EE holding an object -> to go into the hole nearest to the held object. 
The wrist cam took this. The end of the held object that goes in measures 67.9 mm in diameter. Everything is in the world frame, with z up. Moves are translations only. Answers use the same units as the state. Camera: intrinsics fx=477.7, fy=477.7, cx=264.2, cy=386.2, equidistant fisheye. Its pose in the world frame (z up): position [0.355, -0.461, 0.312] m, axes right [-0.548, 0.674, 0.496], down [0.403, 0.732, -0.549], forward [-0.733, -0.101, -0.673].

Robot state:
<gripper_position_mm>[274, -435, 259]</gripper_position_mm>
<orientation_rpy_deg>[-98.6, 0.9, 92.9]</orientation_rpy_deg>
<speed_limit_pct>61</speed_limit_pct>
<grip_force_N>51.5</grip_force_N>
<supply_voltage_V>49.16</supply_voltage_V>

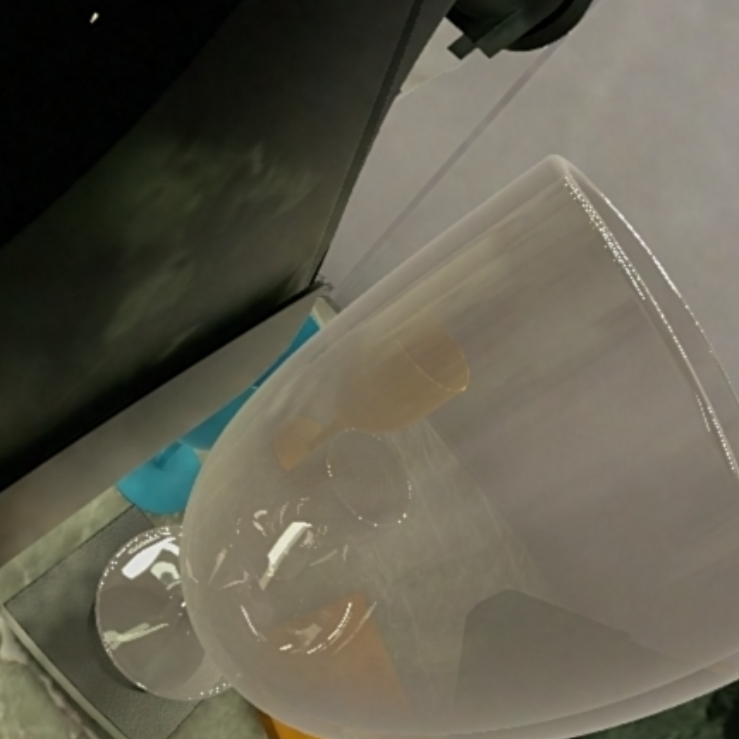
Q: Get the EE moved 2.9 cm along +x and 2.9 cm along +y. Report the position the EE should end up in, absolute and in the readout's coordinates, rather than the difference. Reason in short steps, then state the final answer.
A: Now at [274, -435, 259]
Move by [29, 29, 0]
x: 274 + 29 = 303
y: -435 + 29 = -406
z: 259 + 0 = 259
So: [303, -406, 259]
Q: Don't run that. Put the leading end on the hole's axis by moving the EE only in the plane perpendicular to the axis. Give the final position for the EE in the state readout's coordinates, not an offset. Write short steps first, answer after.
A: Now at [274, -435, 259]
Move by [-12, 7, 0]
x: 274 - 12 = 262
y: -435 + 7 = -428
z: 259 + 0 = 259
So: [262, -428, 259]
